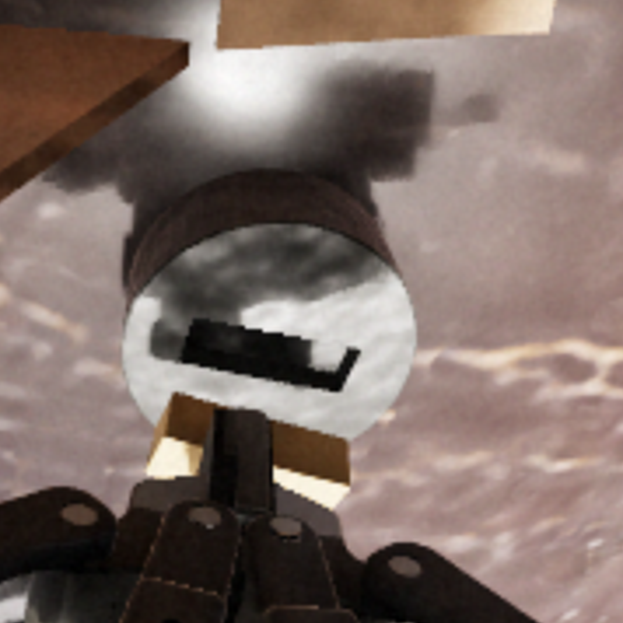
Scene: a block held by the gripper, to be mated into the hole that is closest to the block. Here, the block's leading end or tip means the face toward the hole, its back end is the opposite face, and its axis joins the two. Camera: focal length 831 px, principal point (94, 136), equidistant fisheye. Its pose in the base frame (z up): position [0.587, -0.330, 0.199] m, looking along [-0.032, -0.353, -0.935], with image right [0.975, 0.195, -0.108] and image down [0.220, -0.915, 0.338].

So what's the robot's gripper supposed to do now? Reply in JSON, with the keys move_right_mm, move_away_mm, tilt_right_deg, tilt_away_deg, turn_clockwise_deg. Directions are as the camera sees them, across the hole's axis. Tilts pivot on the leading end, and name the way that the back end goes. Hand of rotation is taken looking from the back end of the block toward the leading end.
{"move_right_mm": 6.2, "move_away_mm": -4.4, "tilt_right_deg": 6, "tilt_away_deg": -3, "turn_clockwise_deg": -3}

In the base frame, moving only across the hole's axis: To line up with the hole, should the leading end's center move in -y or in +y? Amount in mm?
+y, 6.4 mm

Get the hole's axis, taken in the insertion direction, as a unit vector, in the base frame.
[0.00, 0.00, -1.00]

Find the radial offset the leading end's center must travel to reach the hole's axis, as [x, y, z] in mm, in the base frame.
[4.1, 6.4, 0.0]
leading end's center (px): (252, 434)
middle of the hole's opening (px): (271, 356)
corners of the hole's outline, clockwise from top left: (192, 315), (363, 349), (343, 394), (177, 362)
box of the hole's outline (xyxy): [177, 315, 363, 394]
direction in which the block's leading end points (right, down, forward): [0.21, -0.41, 0.89]
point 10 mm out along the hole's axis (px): (274, 381)
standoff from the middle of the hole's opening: 23.1 mm
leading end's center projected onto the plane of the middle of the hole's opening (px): (247, 374)
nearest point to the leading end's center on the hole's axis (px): (278, 415)
